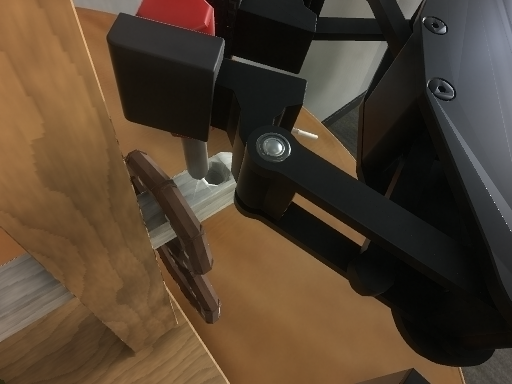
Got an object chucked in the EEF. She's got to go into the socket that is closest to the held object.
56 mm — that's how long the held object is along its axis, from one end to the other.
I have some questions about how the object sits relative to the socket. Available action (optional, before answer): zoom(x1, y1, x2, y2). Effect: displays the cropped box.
zoom(160, 110, 270, 220)
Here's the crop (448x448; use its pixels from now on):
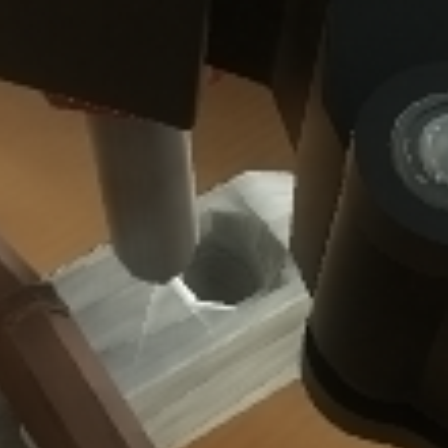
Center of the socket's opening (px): (223, 259)
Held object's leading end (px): (160, 271)
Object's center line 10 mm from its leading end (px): (149, 196)
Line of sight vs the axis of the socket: 35.6°
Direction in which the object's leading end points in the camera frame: [-0.06, 0.49, 0.87]
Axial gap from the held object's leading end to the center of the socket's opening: 3 mm
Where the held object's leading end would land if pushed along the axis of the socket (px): (161, 293)
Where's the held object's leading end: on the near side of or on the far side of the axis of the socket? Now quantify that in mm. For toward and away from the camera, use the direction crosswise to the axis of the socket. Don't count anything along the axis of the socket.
Near side, 3 mm
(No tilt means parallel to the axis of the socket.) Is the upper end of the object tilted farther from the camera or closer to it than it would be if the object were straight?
closer
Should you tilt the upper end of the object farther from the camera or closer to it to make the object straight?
farther
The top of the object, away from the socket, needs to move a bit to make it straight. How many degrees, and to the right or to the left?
3.1° to the right
